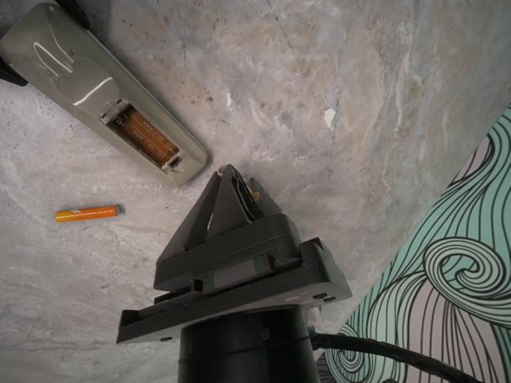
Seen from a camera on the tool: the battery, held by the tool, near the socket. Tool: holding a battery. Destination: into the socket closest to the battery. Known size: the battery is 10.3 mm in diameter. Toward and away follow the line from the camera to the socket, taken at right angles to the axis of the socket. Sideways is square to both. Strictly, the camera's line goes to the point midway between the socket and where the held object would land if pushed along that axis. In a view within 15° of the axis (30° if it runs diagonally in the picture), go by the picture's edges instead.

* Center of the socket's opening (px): (253, 197)
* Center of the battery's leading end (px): (247, 194)
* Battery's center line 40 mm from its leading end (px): (224, 171)
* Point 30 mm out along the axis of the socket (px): (233, 177)
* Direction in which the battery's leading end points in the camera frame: [0.43, 0.46, 0.78]
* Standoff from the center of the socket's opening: 7.0 mm
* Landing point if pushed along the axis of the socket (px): (252, 198)
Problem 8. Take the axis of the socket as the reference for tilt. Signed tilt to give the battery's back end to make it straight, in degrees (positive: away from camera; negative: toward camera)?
+18°
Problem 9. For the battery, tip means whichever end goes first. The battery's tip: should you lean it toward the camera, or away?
toward
